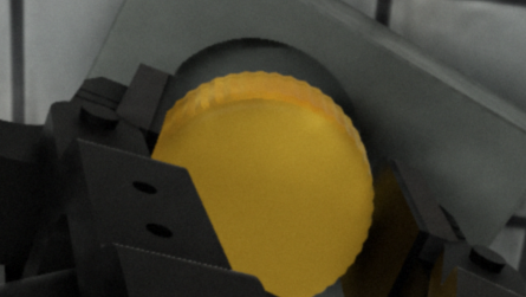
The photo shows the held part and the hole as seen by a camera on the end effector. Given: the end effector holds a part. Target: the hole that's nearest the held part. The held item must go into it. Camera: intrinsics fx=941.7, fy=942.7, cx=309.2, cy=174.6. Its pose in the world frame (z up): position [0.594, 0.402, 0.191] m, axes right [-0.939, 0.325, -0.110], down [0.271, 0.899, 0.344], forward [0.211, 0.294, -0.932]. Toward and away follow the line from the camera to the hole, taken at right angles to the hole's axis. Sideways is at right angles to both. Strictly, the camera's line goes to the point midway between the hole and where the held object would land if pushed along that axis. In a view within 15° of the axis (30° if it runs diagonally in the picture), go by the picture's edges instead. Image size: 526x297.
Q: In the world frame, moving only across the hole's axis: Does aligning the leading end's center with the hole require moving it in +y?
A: No
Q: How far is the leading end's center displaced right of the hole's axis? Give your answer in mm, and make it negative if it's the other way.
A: 3.3
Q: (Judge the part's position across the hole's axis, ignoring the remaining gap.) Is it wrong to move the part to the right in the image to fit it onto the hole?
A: Yes
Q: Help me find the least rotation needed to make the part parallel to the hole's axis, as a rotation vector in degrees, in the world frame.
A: [3, 10, 0]
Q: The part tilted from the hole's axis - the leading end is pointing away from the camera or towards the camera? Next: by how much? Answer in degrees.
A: Away, 5°
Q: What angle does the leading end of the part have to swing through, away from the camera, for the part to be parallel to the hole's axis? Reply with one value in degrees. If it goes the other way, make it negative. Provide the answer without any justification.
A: -5
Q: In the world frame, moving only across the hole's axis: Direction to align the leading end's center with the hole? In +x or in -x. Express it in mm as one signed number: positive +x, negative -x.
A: 3.0
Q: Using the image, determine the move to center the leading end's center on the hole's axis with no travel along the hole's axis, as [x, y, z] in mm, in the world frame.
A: [3.0, -1.6, 0.0]
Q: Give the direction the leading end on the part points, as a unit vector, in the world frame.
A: [0.17, -0.05, -0.98]
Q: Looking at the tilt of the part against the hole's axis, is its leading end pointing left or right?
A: Left
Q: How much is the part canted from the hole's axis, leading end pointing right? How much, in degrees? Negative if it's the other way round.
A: -9
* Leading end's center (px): (256, 180)
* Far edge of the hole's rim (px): (212, 229)
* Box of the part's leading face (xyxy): [143, 70, 368, 282]
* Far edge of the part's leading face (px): (211, 274)
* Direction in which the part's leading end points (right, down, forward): [-0.07, -0.34, 0.94]
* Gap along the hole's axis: 18.9 mm
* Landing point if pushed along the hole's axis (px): (272, 146)
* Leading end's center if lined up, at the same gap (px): (237, 177)
